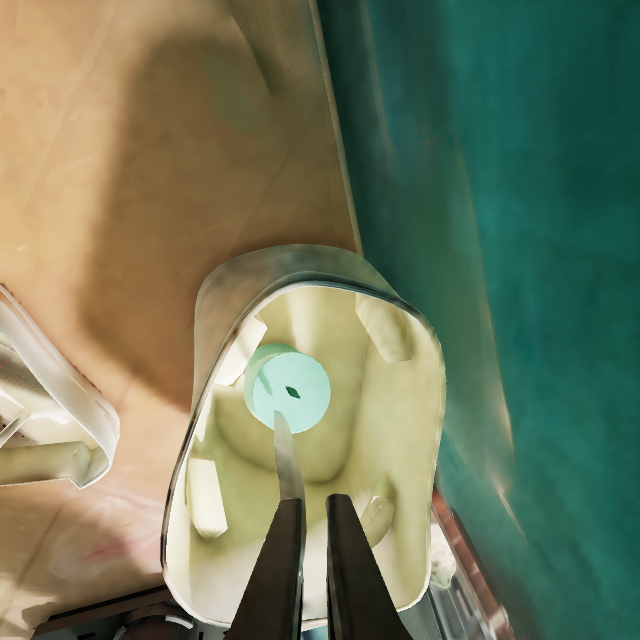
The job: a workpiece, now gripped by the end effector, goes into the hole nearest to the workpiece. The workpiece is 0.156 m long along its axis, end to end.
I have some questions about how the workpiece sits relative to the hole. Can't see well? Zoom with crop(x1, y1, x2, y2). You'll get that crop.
crop(240, 340, 340, 440)
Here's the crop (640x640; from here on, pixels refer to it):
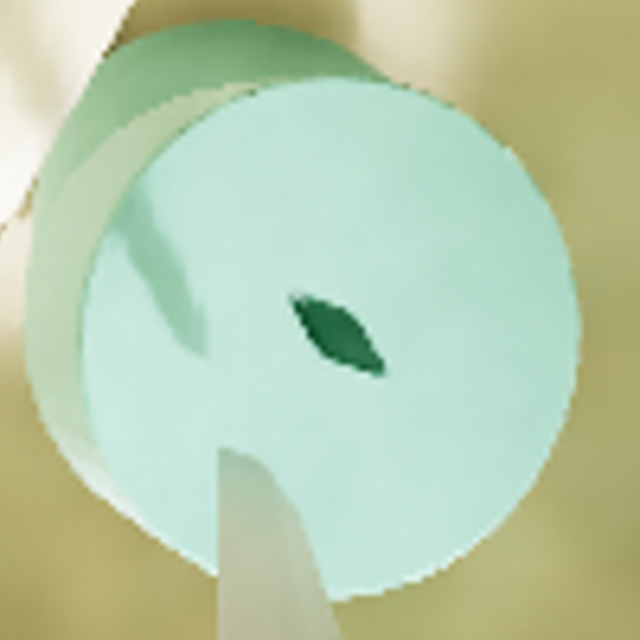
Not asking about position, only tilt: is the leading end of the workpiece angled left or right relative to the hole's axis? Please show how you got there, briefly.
Leading end at [256, 471]
50 mm back along its center line: [271, 594]
If it were straight, that would be at [423, 553]
The difference has a component of 147.6 px left
At about 14.61 px/mm, that's 147.6 / 14.61 = 10.1 mm
Its tail end leans asin(10.1 / 50) = 12° that way, so its leading end points right
=> Right
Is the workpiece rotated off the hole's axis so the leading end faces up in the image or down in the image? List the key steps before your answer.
Leading end at [256, 471]
50 mm back along its center line: [271, 594]
If it were straight, that would be at [423, 553]
The difference has a component of 36.1 px down in the image
At about 15.41 px/mm, that's 36.1 / 15.41 = 2.3 mm
Its tail end leans asin(2.3 / 50) = 3° that way, so its leading end points up in the image
=> Up
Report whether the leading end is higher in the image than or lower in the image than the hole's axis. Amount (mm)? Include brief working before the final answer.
Leading end at [256, 471], hole at [337, 334]
Gap along the axis ≈ 6.3 mm
Pushed straight in, it lands at [239, 463]
Its miss has a component of 126.3 px down in the image
Scale that way ≈ 11.62 px/mm
Offset = 126.3 / 11.62 = 10.9 mm
=> Lower, 10.9 mm
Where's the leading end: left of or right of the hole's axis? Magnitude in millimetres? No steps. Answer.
Left, 8.6 mm
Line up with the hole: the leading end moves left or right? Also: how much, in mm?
Right, 8.6 mm
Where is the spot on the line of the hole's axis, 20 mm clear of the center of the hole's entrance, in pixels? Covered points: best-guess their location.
[399, 349]
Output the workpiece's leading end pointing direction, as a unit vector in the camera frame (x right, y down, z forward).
[-0.12, 0.06, 0.99]
